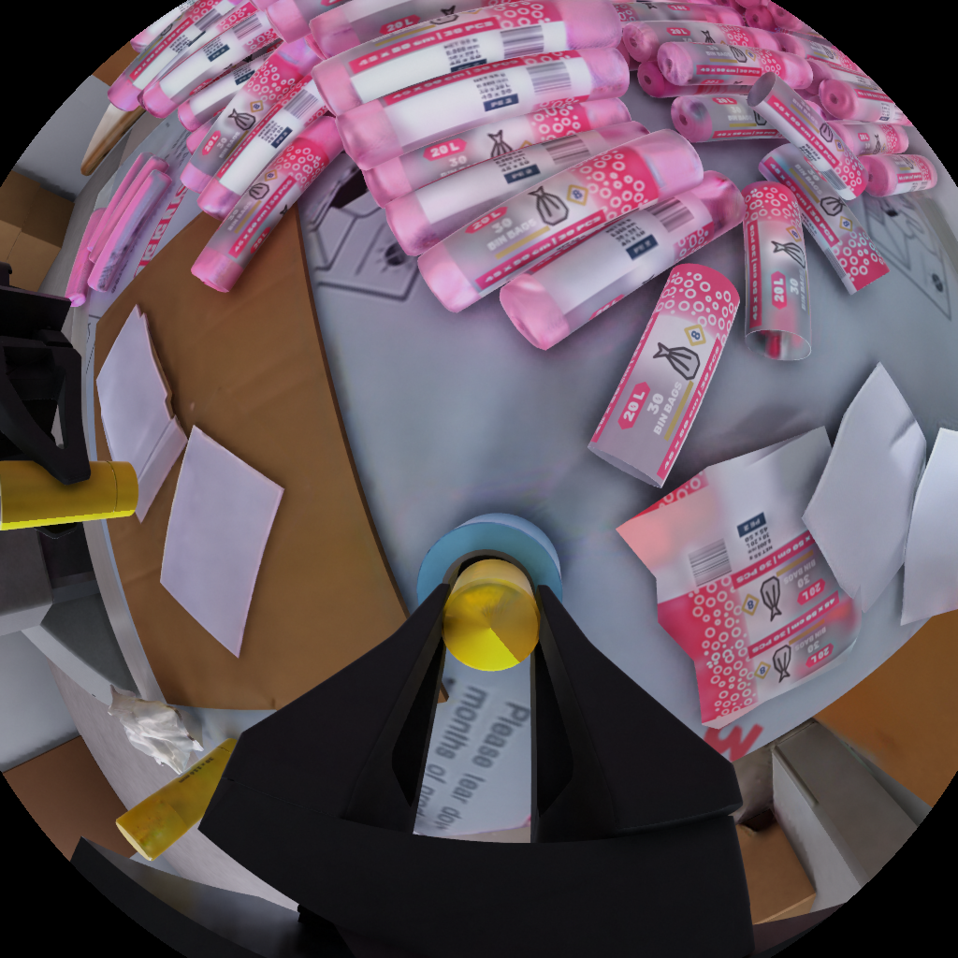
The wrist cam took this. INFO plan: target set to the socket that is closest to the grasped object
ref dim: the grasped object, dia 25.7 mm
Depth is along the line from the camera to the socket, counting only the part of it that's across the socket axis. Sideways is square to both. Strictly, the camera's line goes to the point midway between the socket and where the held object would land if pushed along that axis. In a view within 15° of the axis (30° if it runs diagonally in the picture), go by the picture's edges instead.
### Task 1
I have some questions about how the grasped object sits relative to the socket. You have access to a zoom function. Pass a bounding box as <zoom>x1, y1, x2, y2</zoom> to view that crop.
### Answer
<zoom>400, 540, 570, 710</zoom>
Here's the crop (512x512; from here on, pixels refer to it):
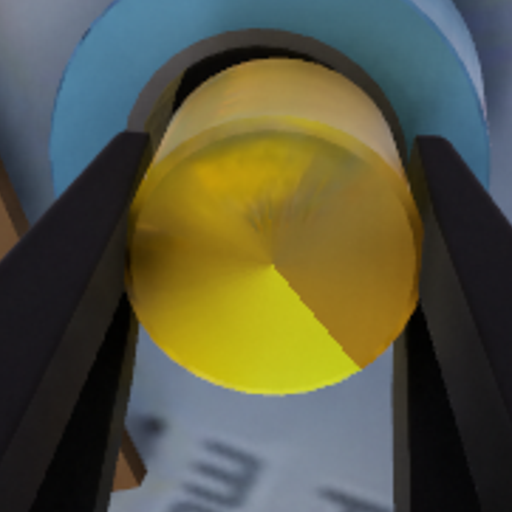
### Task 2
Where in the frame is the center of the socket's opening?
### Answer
(262, 168)
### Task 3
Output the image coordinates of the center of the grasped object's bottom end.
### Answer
(278, 174)
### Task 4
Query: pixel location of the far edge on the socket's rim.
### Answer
(212, 270)
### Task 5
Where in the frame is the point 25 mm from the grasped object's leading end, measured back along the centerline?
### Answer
(273, 249)
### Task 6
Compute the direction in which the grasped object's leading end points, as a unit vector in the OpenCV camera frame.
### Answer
[0.05, 0.04, 1.00]
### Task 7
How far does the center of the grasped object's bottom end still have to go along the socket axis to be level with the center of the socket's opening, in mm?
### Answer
2 mm
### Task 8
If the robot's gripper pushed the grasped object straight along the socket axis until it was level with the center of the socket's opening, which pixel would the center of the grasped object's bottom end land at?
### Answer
(281, 167)
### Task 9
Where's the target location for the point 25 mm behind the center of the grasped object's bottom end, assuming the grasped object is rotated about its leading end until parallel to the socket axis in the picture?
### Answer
(237, 261)
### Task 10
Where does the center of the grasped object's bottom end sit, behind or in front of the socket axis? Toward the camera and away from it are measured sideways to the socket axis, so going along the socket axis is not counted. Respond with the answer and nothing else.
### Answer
In front
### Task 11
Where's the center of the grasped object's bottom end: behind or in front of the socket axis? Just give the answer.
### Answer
In front
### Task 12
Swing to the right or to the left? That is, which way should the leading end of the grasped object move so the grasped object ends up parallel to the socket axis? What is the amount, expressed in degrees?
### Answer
Right, 5°
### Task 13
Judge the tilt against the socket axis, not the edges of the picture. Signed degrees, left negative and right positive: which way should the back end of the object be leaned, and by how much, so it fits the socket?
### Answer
-5°
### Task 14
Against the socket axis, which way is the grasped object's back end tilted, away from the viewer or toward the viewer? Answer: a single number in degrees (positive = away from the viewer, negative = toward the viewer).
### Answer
-6
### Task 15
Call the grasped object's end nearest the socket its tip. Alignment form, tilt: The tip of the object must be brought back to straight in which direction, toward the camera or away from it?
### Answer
The tip must be brought back 6° toward the camera.
